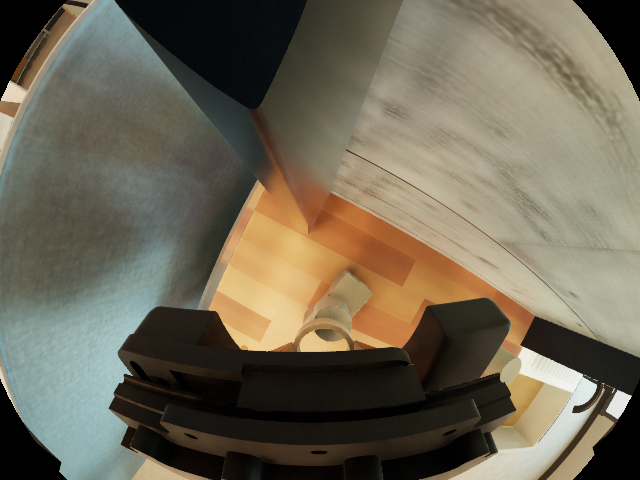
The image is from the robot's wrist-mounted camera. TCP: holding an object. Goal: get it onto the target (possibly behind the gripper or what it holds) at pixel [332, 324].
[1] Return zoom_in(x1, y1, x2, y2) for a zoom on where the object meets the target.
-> zoom_in(260, 290, 380, 410)
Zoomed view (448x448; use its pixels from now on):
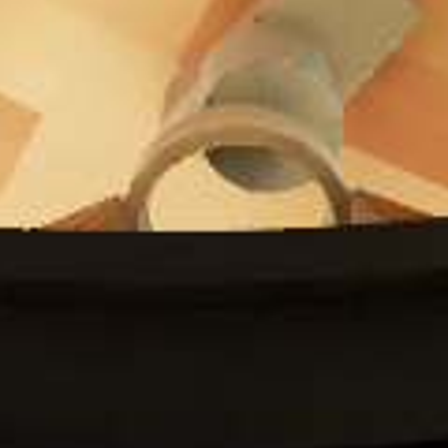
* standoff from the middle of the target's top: 0.0120 m

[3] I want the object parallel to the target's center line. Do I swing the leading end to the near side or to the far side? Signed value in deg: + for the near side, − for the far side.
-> 7

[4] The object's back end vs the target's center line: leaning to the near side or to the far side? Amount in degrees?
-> near side, 7 deg
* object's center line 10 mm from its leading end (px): (237, 225)
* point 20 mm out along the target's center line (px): (278, 170)
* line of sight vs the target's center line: 22 deg

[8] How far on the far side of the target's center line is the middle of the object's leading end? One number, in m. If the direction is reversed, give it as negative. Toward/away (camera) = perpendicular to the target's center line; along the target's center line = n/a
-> 0.0103
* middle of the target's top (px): (271, 128)
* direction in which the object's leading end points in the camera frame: [0.01, 0.09, 1.00]
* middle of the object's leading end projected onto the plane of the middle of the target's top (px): (235, 179)
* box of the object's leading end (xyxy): [129, 104, 344, 300]
